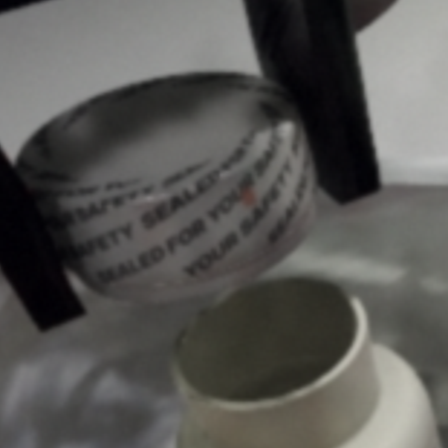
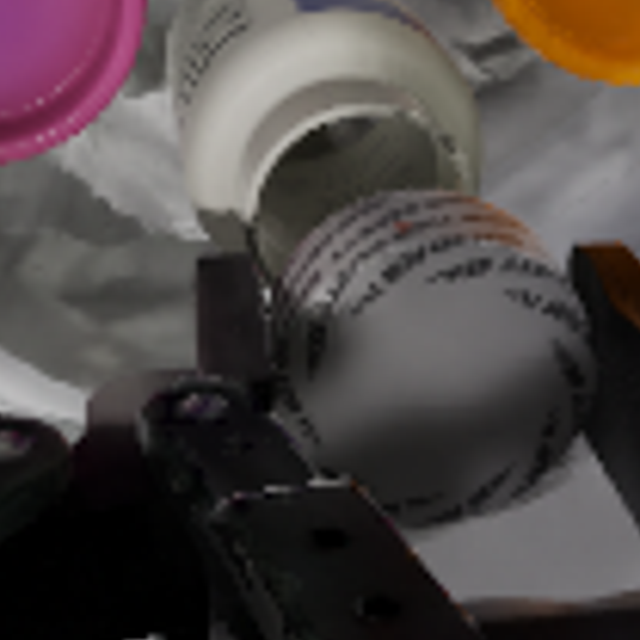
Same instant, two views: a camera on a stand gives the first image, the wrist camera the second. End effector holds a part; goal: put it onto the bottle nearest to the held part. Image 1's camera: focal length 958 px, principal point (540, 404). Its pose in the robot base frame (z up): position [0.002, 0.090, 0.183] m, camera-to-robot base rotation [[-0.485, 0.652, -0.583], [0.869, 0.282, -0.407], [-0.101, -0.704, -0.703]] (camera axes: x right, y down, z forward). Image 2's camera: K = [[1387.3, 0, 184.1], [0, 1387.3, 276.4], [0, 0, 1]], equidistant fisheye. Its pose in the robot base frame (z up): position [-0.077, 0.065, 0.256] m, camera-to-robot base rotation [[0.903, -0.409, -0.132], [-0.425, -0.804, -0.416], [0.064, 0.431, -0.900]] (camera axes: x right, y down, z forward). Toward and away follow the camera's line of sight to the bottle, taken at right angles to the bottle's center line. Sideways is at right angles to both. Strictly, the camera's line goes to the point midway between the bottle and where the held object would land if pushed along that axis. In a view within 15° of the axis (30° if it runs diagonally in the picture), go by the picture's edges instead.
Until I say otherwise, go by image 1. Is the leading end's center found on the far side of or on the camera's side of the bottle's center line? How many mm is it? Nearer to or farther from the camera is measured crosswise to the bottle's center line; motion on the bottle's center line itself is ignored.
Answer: 5.4 mm to the far side

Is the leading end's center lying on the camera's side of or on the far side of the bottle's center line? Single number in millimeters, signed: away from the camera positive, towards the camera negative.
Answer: 5.4

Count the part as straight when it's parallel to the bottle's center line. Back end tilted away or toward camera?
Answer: away

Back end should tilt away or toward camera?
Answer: toward

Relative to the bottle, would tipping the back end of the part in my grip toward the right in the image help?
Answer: No

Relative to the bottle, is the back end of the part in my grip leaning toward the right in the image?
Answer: Yes

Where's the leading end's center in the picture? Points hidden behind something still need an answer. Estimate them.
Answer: (197, 232)

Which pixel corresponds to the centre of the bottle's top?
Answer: (268, 337)

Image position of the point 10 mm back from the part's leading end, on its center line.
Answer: (175, 175)

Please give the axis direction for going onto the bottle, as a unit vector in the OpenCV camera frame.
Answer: [0.10, 0.70, 0.70]

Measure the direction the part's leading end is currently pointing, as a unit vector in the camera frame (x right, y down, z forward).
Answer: [0.09, 0.73, 0.68]

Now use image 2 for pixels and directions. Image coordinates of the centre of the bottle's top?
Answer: (363, 218)

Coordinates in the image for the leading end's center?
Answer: (410, 321)

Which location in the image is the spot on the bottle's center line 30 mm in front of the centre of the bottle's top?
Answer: (408, 318)

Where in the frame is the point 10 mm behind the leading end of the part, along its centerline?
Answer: (425, 361)

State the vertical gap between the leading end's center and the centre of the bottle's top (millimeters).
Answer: 19.3

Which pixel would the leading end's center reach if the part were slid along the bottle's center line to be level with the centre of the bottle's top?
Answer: (381, 257)

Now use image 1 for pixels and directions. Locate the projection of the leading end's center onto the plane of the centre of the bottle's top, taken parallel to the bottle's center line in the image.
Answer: (237, 327)

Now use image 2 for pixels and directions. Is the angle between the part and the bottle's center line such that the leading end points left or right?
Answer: Right

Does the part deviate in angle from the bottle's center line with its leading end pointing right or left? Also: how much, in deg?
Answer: 2° right

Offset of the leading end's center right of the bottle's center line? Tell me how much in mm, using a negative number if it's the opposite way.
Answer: 0.1
